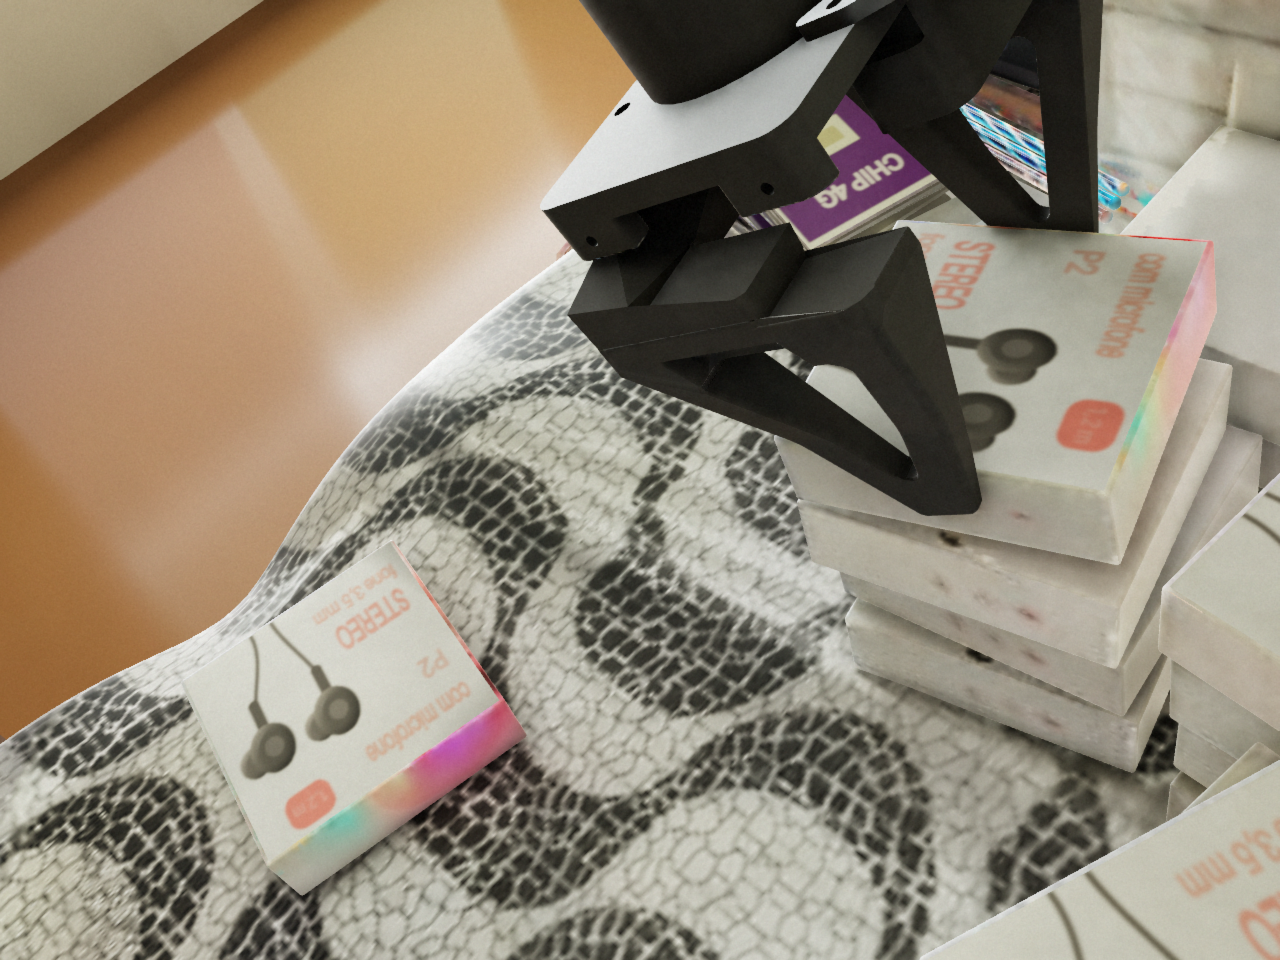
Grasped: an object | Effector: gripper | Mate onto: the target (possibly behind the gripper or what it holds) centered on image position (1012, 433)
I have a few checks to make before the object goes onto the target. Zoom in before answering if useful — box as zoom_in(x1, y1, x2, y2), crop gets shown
zoom_in(570, 60, 1280, 770)
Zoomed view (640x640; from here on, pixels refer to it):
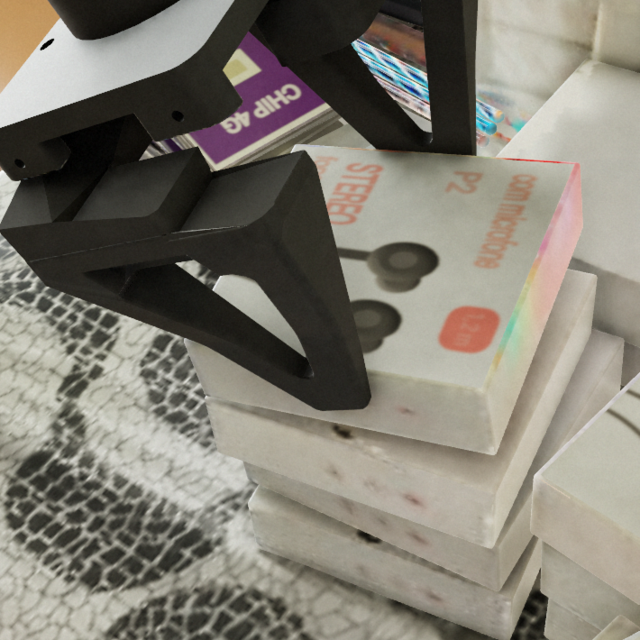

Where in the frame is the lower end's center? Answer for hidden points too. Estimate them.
[392, 314]

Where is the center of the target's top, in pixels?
[398, 336]

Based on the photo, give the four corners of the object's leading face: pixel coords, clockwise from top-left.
[311, 202], [584, 227], [496, 457], [203, 399]

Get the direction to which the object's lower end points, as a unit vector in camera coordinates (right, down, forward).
[0.34, 0.64, 0.69]

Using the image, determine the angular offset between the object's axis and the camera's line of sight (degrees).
44°

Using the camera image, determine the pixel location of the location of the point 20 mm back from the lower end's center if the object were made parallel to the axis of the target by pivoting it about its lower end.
[388, 258]

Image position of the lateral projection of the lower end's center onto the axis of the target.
[396, 313]

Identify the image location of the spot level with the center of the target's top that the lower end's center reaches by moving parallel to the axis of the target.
[393, 337]

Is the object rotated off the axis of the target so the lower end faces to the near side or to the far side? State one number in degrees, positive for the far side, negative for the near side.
-1

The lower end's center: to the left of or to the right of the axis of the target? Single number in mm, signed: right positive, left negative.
-1.2

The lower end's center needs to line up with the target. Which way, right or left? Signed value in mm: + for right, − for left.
1.2

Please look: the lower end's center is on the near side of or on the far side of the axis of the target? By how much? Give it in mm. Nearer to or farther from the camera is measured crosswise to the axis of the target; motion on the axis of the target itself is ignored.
Near side, 0.2 mm

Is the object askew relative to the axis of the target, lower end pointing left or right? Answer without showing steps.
Right

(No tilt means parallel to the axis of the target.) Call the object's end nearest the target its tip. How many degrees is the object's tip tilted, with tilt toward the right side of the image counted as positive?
6°

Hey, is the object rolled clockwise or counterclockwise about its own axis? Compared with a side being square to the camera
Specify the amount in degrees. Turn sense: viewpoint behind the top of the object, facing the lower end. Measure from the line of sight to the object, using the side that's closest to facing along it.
Clockwise, 28°

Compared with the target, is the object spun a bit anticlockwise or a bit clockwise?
anticlockwise

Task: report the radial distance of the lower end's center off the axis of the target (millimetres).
1.2 mm

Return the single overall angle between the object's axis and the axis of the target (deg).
6°
